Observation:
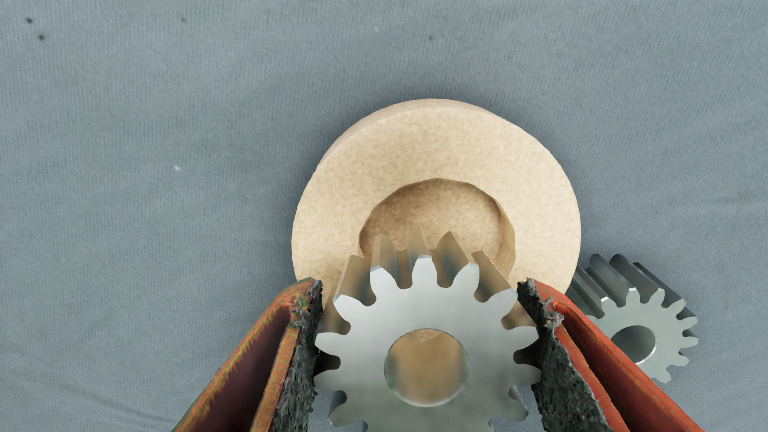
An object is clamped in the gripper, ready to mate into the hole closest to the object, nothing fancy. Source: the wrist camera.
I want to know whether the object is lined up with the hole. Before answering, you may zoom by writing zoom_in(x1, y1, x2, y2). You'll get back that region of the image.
zoom_in(210, 82, 560, 432)
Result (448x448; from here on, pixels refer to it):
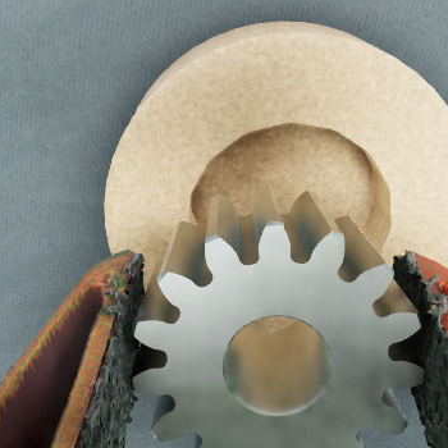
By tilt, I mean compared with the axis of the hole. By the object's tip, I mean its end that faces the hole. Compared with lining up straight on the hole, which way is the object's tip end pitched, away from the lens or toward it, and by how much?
Away from the lens, 10°
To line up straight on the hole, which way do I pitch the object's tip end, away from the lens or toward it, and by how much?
Toward the lens, 10°
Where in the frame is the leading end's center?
(266, 294)
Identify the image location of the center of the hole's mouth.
(289, 221)
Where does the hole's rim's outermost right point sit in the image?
(391, 200)
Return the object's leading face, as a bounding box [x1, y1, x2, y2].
[154, 184, 379, 396]
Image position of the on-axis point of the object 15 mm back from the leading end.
(272, 332)
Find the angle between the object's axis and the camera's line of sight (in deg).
24
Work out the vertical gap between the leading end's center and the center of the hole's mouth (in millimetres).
28
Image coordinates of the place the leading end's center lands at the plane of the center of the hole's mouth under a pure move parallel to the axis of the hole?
(256, 228)
